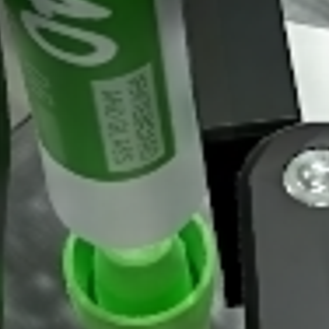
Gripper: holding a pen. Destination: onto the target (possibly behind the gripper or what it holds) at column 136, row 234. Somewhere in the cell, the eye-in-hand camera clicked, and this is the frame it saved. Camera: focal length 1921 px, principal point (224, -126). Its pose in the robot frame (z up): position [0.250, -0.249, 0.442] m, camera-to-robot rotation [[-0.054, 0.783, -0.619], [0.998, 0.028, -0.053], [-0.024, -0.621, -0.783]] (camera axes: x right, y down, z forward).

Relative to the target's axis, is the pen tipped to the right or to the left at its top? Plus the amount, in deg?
Left, 1°
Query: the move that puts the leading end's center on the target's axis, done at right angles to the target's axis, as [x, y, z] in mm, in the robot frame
[-0.7, 0.0, 0.0]
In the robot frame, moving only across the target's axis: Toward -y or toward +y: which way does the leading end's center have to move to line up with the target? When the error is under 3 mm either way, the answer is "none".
none
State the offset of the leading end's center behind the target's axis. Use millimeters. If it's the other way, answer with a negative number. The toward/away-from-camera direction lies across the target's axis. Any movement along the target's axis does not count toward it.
-0.6
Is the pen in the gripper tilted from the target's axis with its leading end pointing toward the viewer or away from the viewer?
Away
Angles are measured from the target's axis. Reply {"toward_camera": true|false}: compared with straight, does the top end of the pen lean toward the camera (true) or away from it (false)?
{"toward_camera": true}
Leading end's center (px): (128, 176)
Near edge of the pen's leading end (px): (137, 252)
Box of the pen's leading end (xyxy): [47, 104, 208, 252]
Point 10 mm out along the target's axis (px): (131, 193)
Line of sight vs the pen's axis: 25°
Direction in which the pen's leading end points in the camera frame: [0.03, 0.54, 0.84]
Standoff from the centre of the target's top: 15.1 mm
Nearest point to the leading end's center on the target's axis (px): (128, 171)
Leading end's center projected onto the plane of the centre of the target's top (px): (136, 239)
